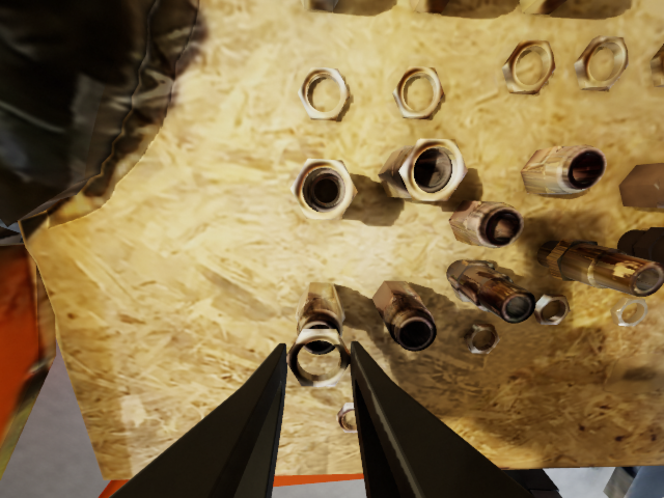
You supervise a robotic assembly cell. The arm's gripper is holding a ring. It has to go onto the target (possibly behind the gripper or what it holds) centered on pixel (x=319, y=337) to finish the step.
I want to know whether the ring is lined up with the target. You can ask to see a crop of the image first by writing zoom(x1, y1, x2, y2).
zoom(260, 280, 380, 400)
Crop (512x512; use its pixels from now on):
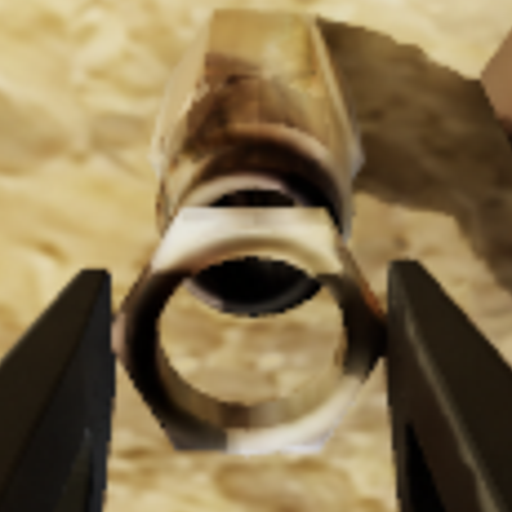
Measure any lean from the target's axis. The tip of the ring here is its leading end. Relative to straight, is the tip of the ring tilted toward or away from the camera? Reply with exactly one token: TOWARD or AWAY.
AWAY
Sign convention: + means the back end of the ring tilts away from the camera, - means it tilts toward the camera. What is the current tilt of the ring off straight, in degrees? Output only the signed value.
-5.3
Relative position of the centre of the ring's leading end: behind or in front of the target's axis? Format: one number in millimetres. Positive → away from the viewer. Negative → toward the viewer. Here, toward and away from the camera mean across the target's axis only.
-1.6
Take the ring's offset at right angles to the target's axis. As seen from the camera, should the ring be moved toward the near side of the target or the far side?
far
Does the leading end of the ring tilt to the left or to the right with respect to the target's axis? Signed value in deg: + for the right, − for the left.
-0.6
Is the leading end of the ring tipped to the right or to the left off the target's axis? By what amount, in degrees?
0.6° left
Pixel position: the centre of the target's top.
(254, 242)
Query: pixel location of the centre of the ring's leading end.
(251, 321)
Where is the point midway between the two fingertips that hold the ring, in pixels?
(251, 311)
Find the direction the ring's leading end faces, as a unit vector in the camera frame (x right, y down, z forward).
[-0.05, -0.14, 0.99]
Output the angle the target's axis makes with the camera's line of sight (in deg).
33.8
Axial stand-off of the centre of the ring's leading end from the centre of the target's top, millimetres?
16.4 mm
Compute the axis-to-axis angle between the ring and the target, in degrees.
5.3
